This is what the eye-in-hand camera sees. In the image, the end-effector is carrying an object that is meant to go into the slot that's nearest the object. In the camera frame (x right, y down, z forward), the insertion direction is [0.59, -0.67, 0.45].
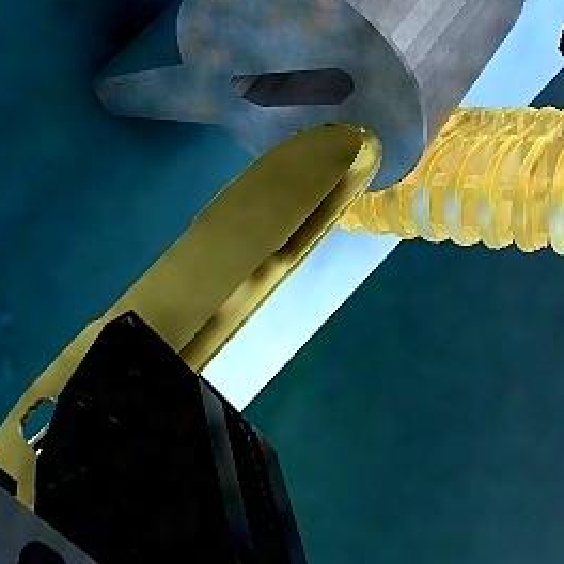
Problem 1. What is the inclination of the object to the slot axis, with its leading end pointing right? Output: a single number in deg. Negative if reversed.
4
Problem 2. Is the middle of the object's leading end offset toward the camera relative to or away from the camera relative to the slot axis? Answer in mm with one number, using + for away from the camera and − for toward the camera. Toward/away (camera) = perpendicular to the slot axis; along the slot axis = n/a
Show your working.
Leading end at (353, 129), slot at (290, 89)
Gap along the axis ≈ 2.8 mm
Pushed straight in, it lands at (359, 120)
Its miss has a component of 18.4 px toward the camera
Scale that way ≈ 3.0 px/mm
Offset = 18.4 / 3.0 = 6.1 mm
So: -6.1
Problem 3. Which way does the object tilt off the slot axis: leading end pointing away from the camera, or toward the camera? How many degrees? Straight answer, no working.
11° toward
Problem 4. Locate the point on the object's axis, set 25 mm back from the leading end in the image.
(273, 213)
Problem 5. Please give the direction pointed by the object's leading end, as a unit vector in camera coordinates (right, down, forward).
[0.68, -0.68, 0.27]
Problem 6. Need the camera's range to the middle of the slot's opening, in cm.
17.5 cm
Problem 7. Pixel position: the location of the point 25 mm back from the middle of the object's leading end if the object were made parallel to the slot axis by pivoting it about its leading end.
(288, 212)
